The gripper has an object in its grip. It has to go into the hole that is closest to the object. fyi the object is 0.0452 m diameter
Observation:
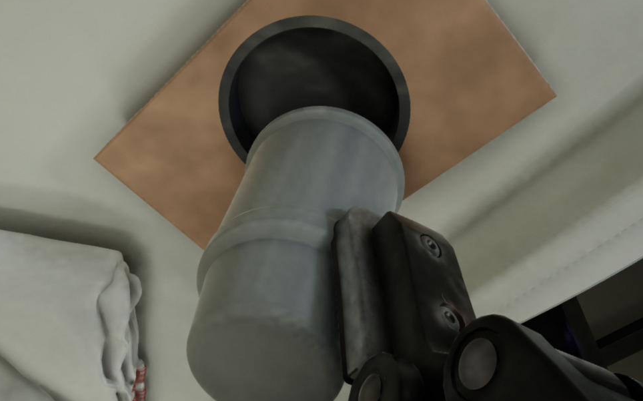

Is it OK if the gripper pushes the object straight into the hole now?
Not yet. Tilt the object's back end 4 degrees right, pivoting on its leading end. Shift the object 7.3 mm left and 15.1 mm closer to the camera. Then push it straight in.
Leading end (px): (324, 179)
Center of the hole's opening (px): (313, 113)
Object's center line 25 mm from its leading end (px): (309, 228)
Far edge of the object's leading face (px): (310, 241)
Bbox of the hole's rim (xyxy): [228, 27, 398, 185]
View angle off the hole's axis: 25 degrees
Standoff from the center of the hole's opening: 8.9 mm
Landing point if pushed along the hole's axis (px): (327, 164)
